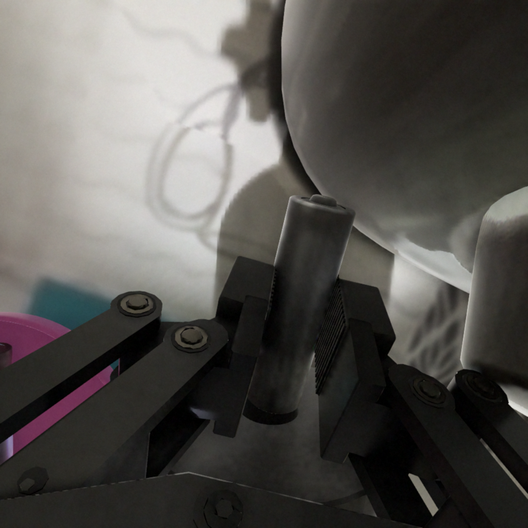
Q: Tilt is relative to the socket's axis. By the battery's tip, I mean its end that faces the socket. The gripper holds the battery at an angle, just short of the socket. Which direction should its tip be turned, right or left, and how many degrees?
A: Right, 8 degrees
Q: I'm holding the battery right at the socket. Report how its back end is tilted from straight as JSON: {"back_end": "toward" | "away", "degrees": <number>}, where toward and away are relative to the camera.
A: {"back_end": "toward", "degrees": 9}
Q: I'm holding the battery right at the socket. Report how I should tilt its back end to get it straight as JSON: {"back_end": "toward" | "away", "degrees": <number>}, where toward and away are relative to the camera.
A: {"back_end": "away", "degrees": 9}
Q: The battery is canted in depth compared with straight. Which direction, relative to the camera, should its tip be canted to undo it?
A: Toward the camera
